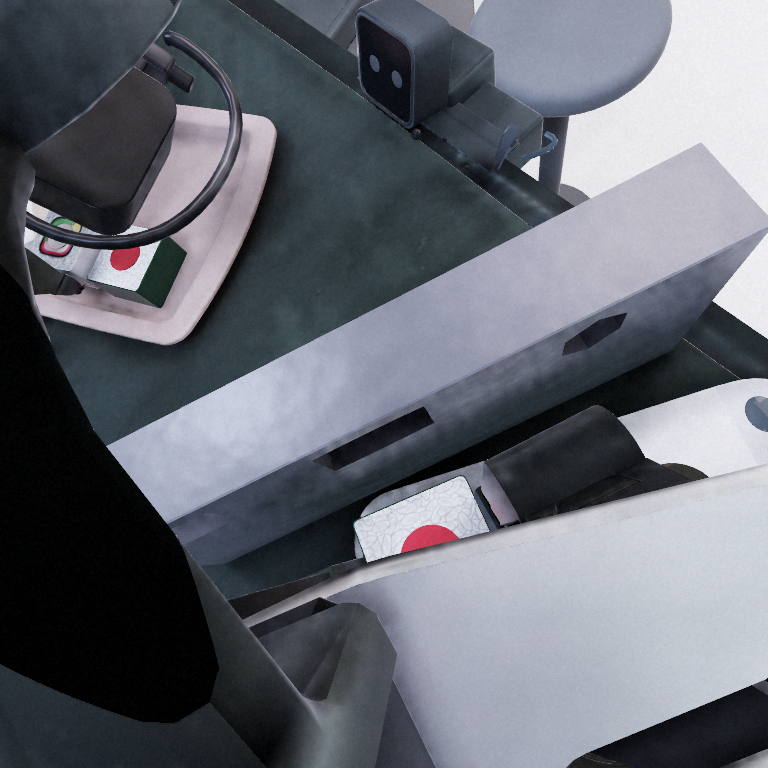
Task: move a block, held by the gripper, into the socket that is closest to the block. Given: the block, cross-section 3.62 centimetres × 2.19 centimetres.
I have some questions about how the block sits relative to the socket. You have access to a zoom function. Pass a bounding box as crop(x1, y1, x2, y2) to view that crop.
crop(210, 380, 500, 670)
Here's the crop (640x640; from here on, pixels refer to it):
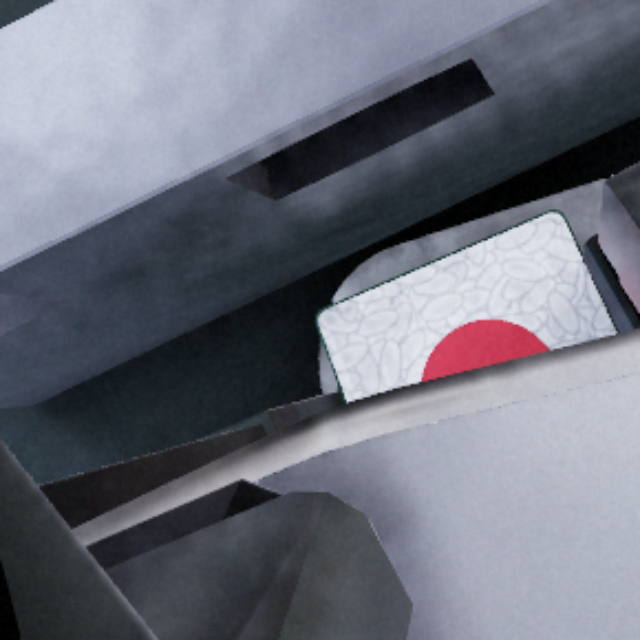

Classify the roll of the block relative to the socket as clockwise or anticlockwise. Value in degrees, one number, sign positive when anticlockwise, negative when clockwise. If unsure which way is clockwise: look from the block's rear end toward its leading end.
-7

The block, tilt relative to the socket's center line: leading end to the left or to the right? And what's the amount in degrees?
1° right

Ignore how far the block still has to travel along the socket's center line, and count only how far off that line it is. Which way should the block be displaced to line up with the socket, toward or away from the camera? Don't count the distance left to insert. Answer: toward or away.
toward

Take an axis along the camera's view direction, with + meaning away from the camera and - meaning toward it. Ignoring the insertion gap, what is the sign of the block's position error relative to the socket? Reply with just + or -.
+

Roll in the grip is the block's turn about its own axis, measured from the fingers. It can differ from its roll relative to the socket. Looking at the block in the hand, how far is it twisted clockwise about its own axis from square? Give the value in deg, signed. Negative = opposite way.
9

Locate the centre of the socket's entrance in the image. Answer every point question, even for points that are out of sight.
x=366, y=134

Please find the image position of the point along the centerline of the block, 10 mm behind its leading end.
x=470, y=335

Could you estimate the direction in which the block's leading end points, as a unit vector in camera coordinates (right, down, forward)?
[-0.37, -0.86, 0.36]

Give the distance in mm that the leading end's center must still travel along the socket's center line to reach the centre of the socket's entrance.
20.5 mm

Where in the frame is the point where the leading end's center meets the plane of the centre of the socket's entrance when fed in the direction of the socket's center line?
x=385, y=139

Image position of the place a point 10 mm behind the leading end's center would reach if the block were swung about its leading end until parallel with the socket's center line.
x=471, y=335
